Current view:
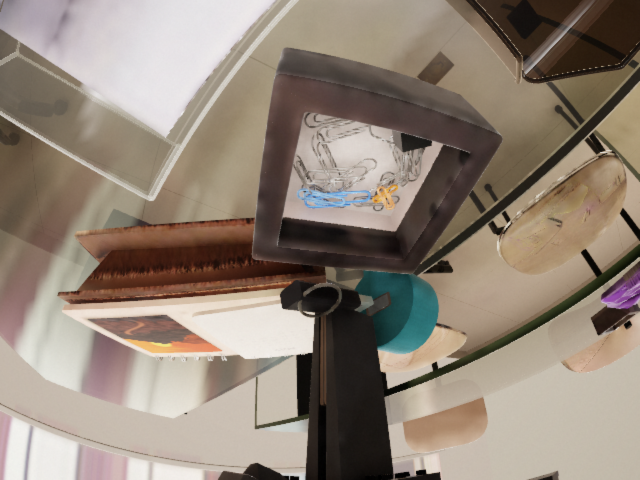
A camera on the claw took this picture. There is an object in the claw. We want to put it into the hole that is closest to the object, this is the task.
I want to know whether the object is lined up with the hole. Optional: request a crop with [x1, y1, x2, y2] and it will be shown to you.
[290, 240, 410, 360]
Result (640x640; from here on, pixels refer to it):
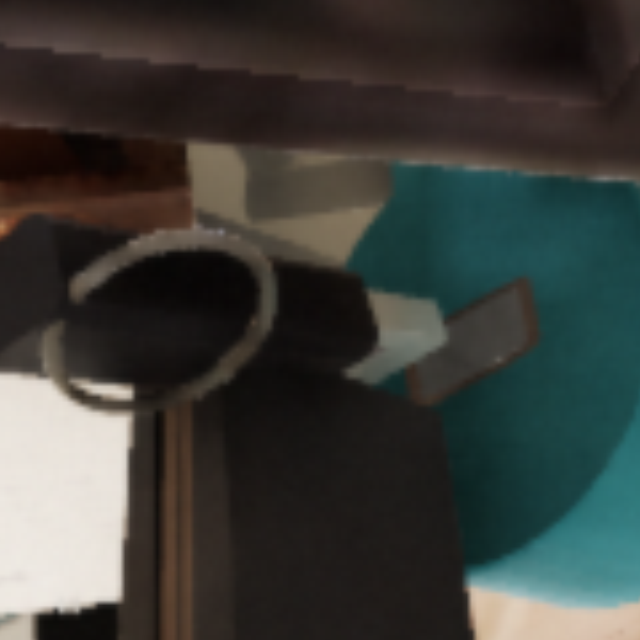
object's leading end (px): [396, 347]
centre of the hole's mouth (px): [469, 344]
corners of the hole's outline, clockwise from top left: [413, 343], [517, 284], [528, 346], [422, 402]
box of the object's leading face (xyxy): [345, 298, 449, 394]
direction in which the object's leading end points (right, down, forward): [0.73, 0.23, 0.64]
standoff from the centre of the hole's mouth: 12.2 mm
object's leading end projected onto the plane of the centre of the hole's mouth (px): [478, 378]
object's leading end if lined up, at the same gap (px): [387, 312]
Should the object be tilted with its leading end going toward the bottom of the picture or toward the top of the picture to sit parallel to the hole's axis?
down
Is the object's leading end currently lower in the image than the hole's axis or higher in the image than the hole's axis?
lower
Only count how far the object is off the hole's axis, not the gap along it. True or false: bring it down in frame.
False
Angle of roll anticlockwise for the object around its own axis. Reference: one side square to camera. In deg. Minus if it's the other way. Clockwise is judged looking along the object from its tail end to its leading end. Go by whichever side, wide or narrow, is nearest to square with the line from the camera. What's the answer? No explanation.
31
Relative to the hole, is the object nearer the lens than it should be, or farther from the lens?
Nearer
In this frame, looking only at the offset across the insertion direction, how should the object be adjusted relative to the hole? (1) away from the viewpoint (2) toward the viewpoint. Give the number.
1
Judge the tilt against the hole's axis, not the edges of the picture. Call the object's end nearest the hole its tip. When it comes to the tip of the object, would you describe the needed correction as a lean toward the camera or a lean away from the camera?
Toward
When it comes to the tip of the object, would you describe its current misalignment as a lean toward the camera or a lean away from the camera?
Away
